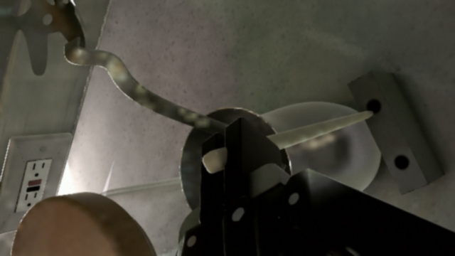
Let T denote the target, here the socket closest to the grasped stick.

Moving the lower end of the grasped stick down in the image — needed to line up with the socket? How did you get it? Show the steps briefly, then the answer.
Leading end at [371, 113], socket at [373, 106]
Gap along the axis ≈ 2.3 mm
Pushed straight in, it lands at [372, 113]
Its miss has a component of 6.6 px down in the image
Scale that way ≈ 1.41 px/mm
Offset = 6.6 / 1.41 = 4.7 mm
Answer: No

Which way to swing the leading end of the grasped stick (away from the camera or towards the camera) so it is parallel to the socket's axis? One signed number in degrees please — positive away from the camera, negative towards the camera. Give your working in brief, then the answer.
If it were straight, the grasped stick would be seen about 19° from end-on
It's seen about 12° from end-on
Its tail end leans 19 - 12 = 7° towards the camera, so its leading end points away from the camera
Answer: -7

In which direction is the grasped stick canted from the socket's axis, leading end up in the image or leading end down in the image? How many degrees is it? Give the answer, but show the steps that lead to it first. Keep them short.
Leading end at [371, 113]
50 mm back along its center line: [354, 118]
If it were straight, that would be at [345, 115]
The difference has a component of 3.6 px down in the image
At about 1.61 px/mm, that's 3.6 / 1.61 = 2.2 mm
Its tail end leans asin(2.2 / 50) = 3° that way, so its leading end points up in the image
Answer: 3° up

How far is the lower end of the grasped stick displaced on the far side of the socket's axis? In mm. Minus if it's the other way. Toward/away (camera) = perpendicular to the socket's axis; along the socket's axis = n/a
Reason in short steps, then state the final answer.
Leading end at [371, 113], socket at [373, 106]
Gap along the axis ≈ 2.3 mm
Pushed straight in, it lands at [372, 113]
Its miss has a component of 1.4 px away from the camera
Scale that way ≈ 1.39 px/mm
Offset = 1.4 / 1.39 = 1.0 mm
Answer: 1.0
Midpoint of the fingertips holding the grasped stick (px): [242, 143]
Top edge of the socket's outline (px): [373, 99]
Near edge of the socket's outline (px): [380, 105]
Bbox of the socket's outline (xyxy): [367, 99, 380, 113]
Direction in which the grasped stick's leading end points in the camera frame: [0.47, -0.09, 0.88]
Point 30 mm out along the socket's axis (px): [358, 107]
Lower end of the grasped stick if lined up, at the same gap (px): [372, 106]
